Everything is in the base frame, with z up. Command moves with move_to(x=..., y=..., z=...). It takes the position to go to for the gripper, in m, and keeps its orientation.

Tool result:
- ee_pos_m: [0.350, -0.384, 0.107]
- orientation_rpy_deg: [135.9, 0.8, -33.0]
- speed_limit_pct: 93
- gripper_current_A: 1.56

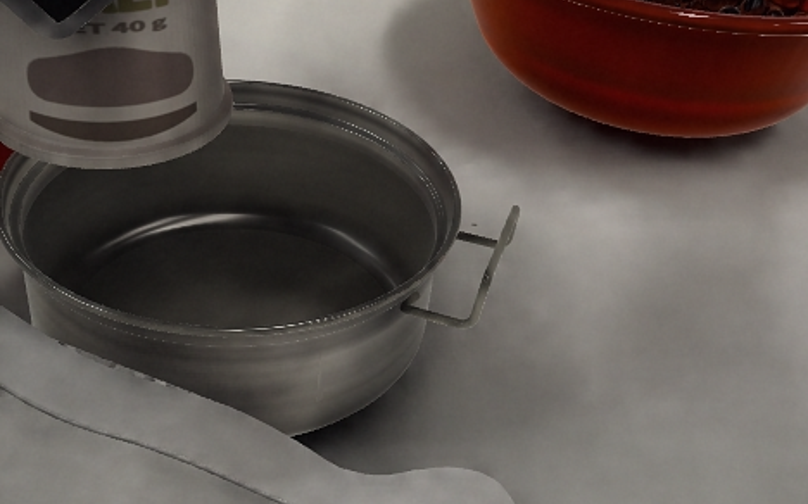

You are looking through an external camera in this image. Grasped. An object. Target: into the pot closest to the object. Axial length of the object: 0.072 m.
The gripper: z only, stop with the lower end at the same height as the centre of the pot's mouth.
move_to(x=0.350, y=-0.384, z=0.079)
